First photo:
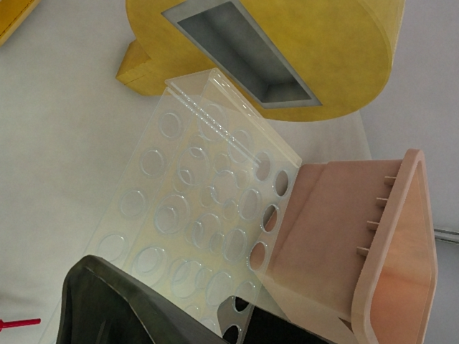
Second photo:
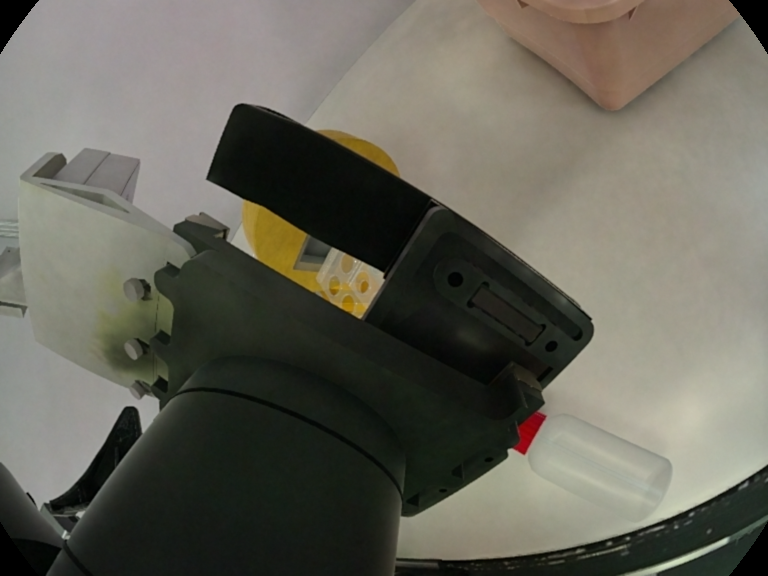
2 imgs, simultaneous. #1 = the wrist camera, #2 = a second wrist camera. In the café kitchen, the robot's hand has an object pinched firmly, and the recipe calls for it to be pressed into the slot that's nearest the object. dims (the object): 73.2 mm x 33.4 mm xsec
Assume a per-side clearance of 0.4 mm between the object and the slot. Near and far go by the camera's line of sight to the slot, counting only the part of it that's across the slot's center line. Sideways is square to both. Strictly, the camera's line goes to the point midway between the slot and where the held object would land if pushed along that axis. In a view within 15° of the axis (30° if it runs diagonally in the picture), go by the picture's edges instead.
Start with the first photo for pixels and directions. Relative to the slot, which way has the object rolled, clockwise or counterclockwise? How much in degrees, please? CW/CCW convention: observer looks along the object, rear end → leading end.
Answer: counterclockwise, 1.1 degrees
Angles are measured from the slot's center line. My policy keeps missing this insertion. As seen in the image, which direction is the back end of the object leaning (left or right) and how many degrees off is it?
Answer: Left, 3.9 degrees
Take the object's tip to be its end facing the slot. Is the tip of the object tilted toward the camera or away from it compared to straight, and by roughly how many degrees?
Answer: Away from the camera, 4.7°
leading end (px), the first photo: (240, 122)
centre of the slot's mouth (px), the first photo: (250, 64)
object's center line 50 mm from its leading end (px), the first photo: (201, 218)
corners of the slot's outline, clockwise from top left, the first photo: (176, 22), (230, 0), (312, 99), (262, 103)
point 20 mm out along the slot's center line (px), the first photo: (239, 99)
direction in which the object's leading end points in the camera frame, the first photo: [0.35, -0.89, 0.28]
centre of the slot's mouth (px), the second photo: (336, 222)
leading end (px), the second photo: (357, 238)
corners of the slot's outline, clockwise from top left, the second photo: (340, 171), (374, 184), (333, 266), (299, 261)
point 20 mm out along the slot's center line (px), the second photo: (350, 234)
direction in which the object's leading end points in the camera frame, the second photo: [-0.54, -0.65, 0.53]
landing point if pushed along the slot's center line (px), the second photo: (335, 218)
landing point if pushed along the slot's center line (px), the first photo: (258, 66)
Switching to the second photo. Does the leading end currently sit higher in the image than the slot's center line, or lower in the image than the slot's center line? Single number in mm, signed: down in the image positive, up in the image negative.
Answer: -1.5
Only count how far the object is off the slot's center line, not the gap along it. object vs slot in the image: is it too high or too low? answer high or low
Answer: high
